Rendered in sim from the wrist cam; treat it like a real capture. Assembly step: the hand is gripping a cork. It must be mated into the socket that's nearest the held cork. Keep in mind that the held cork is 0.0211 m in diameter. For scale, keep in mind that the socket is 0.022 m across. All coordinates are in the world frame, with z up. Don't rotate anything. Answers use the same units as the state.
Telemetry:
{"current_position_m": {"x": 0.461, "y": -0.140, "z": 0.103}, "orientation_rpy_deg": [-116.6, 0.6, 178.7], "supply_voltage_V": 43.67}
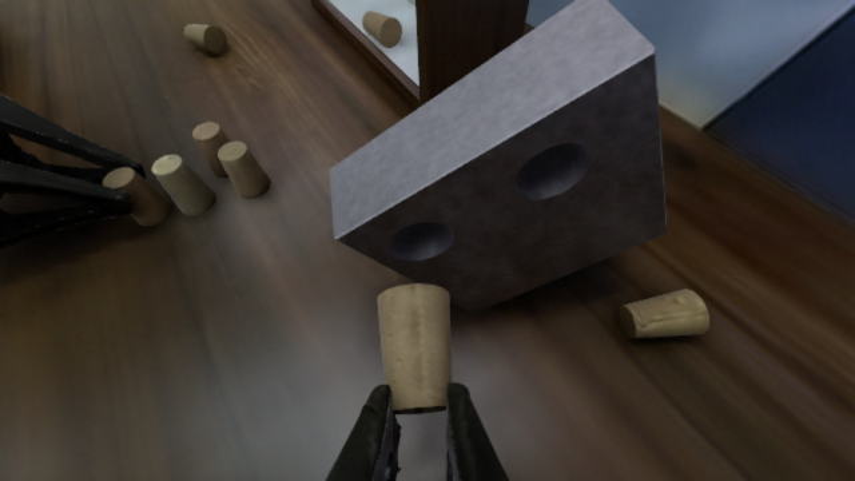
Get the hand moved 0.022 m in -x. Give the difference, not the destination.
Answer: {"x": -0.022, "y": 0.000, "z": 0.000}

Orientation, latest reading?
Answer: [-116.6, 0.6, 178.7]
